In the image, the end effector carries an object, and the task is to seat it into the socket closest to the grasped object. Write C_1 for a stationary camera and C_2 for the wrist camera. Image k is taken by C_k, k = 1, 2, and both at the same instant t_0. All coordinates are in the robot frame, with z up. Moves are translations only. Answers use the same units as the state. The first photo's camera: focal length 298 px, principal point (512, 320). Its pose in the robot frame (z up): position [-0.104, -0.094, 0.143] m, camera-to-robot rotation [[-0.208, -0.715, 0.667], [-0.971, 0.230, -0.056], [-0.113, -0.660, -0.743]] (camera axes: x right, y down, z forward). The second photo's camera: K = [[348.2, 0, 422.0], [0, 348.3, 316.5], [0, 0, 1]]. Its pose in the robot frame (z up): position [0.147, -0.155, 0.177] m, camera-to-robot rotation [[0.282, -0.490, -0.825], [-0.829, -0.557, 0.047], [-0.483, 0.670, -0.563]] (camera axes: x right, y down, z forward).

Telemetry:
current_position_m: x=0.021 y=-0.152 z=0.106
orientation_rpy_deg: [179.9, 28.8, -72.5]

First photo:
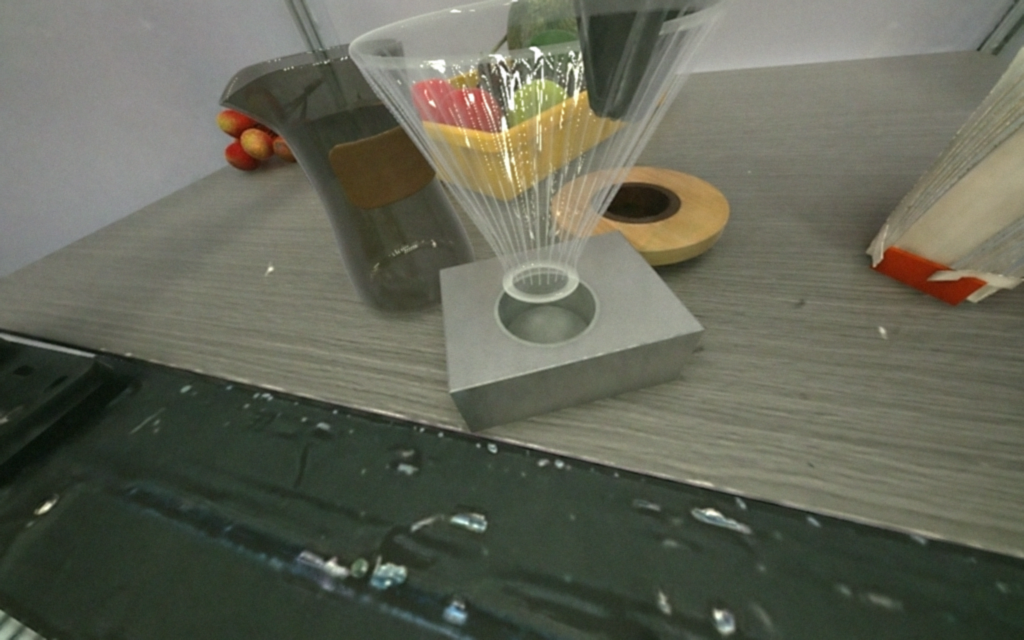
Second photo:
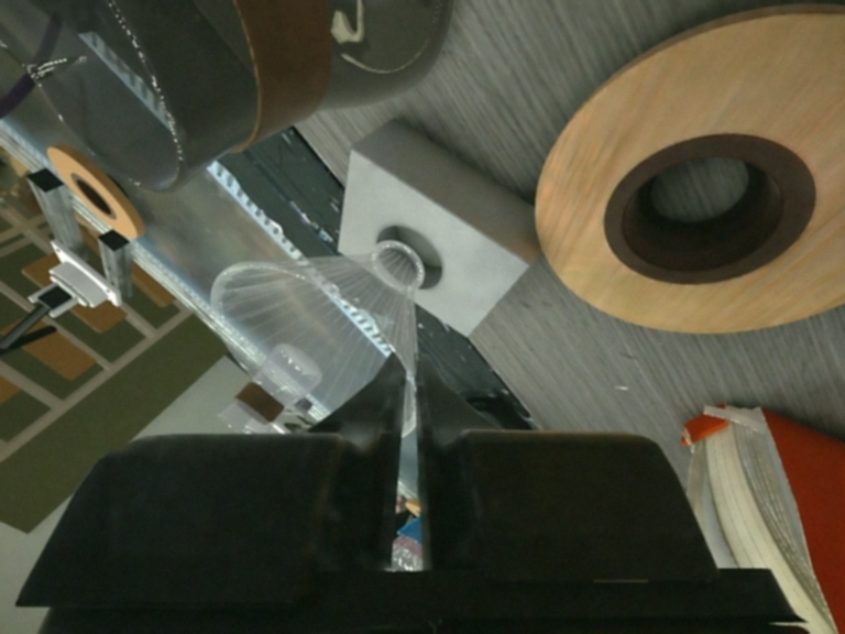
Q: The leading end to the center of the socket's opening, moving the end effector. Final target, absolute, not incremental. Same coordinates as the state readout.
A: x=0.018 y=-0.153 z=0.094
